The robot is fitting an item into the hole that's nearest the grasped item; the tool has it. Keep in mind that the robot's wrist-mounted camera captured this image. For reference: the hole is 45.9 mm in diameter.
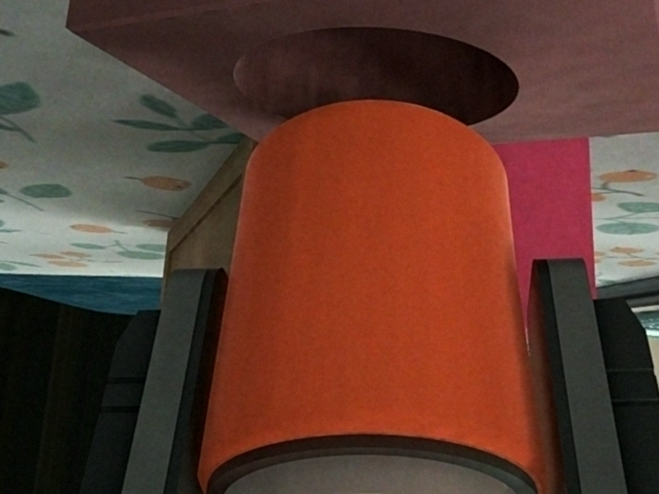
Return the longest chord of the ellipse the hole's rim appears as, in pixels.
285

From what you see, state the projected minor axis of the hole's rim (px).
107

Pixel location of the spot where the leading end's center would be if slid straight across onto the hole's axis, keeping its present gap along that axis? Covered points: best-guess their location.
(373, 168)

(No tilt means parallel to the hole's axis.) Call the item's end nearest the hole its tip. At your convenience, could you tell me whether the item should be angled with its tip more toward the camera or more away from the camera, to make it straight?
Toward

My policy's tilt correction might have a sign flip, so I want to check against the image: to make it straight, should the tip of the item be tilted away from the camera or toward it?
The tip should be tilted toward the camera.

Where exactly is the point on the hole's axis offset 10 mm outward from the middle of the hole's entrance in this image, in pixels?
(374, 149)

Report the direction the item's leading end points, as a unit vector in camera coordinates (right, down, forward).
[0.02, -0.78, 0.63]

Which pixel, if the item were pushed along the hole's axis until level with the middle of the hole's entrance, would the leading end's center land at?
(380, 114)

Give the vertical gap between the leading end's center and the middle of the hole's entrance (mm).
13.1

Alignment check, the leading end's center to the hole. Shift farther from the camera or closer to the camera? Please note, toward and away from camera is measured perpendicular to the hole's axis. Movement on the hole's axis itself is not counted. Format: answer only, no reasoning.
Closer

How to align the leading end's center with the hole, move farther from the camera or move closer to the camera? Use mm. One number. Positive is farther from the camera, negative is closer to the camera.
-11.7

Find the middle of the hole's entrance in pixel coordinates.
(377, 89)

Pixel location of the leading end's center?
(376, 187)
